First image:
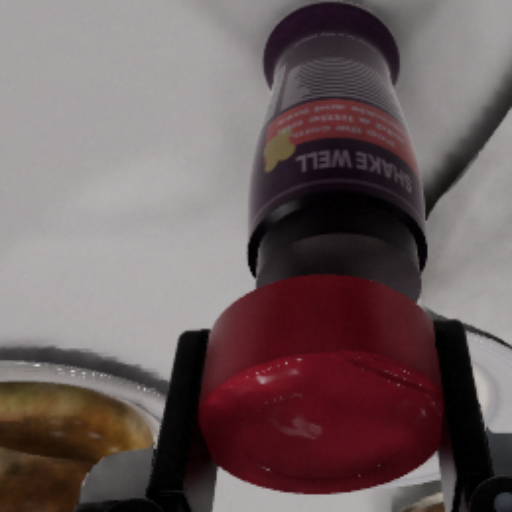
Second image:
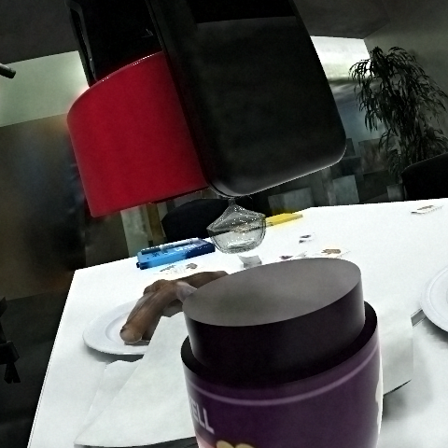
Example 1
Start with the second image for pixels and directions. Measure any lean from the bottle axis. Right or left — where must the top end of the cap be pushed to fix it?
It must be pushed to the right.
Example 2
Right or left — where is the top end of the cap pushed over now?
It is pushed over to the left.
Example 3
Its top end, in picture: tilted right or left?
left
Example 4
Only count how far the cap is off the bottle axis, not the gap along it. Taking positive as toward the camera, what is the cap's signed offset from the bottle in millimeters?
+7.5 mm
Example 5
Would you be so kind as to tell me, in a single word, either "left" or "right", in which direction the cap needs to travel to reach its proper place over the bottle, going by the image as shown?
right
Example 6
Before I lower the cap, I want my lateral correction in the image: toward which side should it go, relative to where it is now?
The right.
